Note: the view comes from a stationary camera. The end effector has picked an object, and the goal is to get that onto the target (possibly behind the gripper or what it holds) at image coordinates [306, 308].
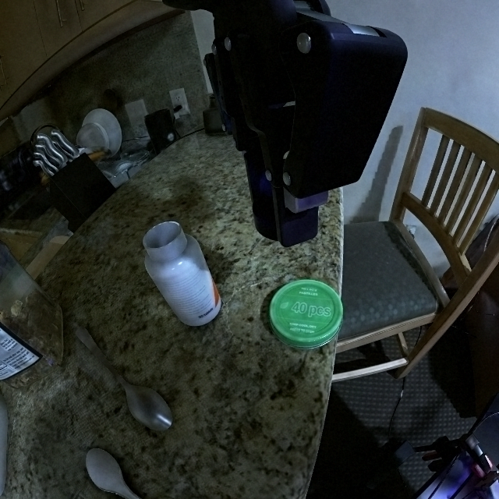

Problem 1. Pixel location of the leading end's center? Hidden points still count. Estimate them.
(286, 220)

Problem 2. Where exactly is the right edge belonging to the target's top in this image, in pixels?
(343, 307)

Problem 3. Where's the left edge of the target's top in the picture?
(268, 308)

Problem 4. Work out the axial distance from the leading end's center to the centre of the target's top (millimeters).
102.9 mm

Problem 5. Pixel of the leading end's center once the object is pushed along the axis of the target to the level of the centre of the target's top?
(291, 309)

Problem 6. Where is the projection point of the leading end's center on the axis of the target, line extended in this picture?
(307, 218)
